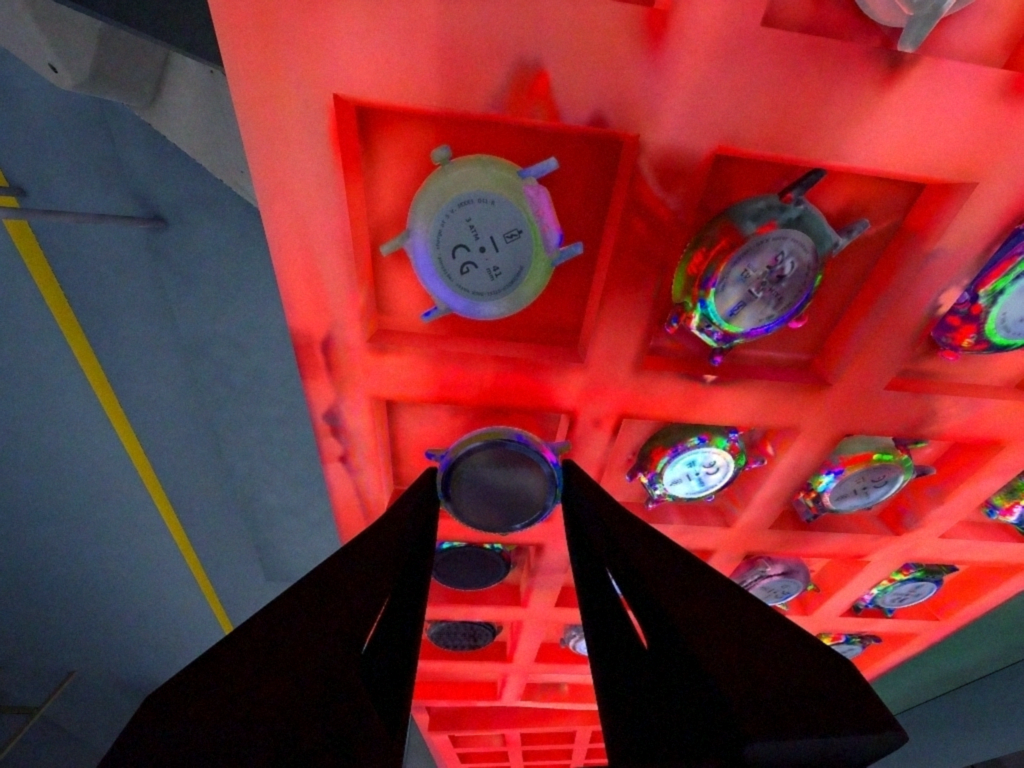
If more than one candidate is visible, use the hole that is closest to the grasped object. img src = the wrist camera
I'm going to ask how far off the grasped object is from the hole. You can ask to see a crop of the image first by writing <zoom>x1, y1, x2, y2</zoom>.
<zoom>260, 190, 700, 630</zoom>
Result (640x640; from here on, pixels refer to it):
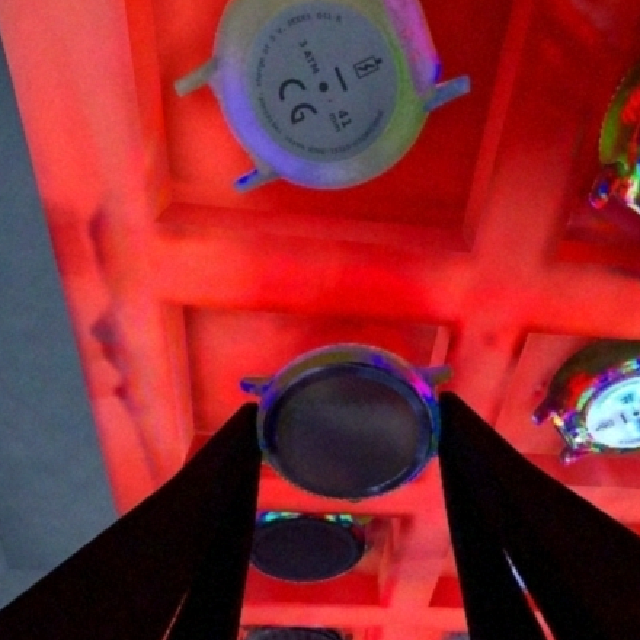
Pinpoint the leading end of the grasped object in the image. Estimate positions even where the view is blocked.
(349, 406)
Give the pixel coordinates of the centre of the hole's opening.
(304, 401)
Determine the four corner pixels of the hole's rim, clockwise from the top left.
(160, 301), (453, 325), (415, 478), (182, 464)
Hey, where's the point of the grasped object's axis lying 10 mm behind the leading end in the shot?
(348, 433)
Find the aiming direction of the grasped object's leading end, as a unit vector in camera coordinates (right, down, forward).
[-0.02, -0.38, 0.92]
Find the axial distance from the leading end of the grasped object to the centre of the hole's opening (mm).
6 mm
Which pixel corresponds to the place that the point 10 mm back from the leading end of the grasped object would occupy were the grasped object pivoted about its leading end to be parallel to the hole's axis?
(348, 438)
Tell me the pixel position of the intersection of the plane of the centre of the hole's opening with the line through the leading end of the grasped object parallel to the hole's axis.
(349, 390)
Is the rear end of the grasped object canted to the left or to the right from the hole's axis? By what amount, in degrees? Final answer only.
Left, 0.6 degrees
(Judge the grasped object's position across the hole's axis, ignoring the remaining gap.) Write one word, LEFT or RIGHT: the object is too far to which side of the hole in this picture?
RIGHT
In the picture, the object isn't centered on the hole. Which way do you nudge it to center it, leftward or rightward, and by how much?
Leftward, 12 mm
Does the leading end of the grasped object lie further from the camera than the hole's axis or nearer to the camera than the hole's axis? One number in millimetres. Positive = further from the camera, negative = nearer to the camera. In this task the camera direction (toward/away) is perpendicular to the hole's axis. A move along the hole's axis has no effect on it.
-5
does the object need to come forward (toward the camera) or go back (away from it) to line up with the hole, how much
back, 5 mm
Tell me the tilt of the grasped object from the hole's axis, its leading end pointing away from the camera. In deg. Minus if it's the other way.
8.1
